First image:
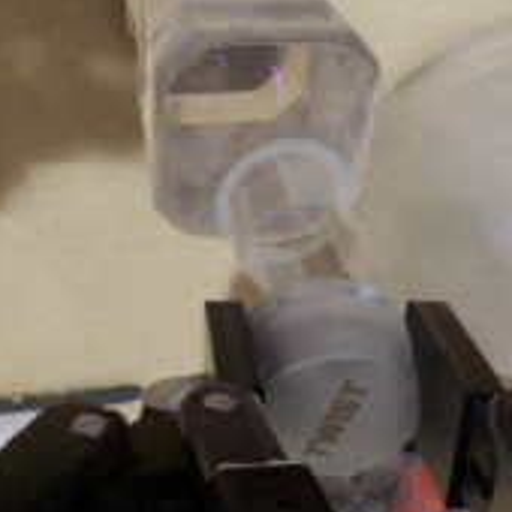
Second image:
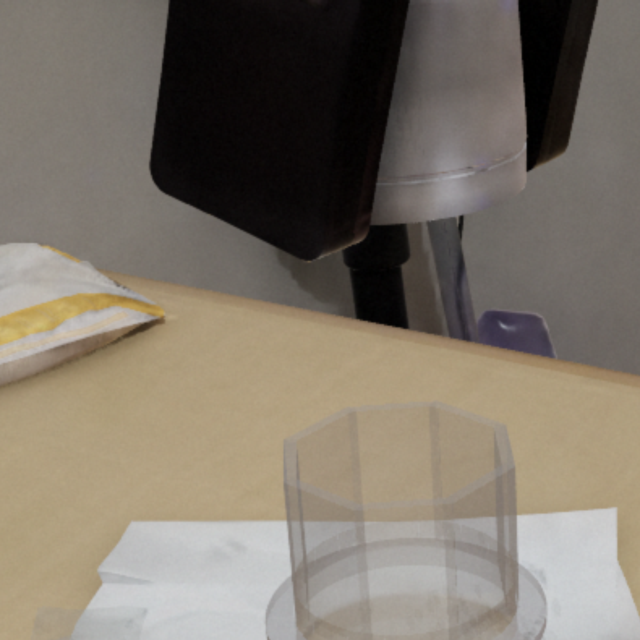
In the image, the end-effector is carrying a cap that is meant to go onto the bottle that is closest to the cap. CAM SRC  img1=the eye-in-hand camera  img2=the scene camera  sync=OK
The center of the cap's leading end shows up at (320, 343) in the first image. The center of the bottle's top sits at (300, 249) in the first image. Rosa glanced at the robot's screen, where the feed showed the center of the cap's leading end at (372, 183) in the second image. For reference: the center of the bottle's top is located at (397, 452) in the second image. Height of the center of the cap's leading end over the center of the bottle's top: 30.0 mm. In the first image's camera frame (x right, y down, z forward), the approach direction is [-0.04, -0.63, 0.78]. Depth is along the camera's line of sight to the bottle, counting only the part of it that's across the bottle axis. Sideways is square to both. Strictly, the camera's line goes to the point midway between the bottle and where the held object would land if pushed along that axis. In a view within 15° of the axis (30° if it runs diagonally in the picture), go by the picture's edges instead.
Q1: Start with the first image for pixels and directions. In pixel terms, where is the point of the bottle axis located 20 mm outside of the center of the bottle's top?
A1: (320, 302)
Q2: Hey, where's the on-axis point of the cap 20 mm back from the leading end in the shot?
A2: (335, 416)
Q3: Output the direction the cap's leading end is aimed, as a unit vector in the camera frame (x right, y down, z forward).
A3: [0.03, -0.65, 0.76]
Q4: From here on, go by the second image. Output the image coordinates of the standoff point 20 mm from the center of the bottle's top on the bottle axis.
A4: (387, 282)
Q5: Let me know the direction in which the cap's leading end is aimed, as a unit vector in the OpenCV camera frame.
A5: [0.02, 0.92, 0.39]
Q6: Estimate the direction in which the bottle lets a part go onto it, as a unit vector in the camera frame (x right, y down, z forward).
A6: [0.04, 0.89, 0.46]
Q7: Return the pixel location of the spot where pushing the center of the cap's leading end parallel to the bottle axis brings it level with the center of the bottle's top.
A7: (388, 441)
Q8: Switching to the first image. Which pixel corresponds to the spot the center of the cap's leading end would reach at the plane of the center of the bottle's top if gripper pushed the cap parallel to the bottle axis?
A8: (291, 259)
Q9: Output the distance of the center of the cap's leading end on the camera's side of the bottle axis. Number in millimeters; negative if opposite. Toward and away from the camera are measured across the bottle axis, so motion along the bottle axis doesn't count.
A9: -2
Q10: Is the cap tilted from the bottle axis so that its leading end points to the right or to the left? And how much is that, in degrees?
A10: right, 4.8 degrees
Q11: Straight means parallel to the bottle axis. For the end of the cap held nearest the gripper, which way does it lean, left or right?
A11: left
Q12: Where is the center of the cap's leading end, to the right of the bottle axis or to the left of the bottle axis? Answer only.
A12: left
